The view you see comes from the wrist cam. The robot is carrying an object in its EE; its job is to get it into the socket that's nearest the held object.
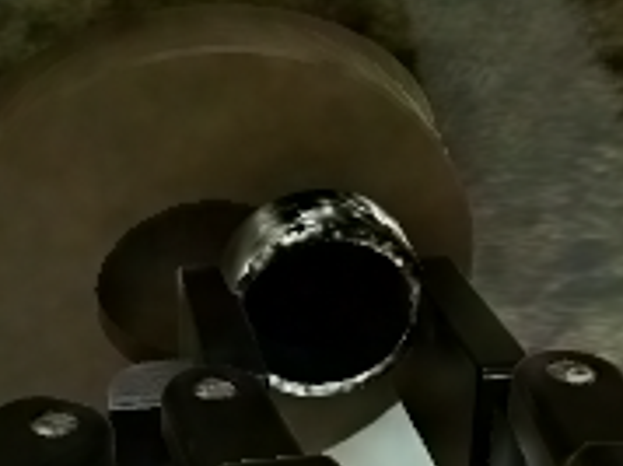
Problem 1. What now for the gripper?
Tilt the object's rear end 3° further from the camera, pivoting on its leading end. Shift the object 0.0159 m to the left. Then push it straight in.
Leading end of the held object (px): (311, 273)
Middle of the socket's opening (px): (205, 295)
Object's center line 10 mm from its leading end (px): (324, 311)
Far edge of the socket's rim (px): (230, 375)
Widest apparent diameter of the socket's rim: 222 px
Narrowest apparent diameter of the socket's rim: 177 px
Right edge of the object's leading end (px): (408, 248)
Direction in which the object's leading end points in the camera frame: [0.01, -0.53, 0.85]
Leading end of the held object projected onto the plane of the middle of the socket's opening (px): (308, 263)
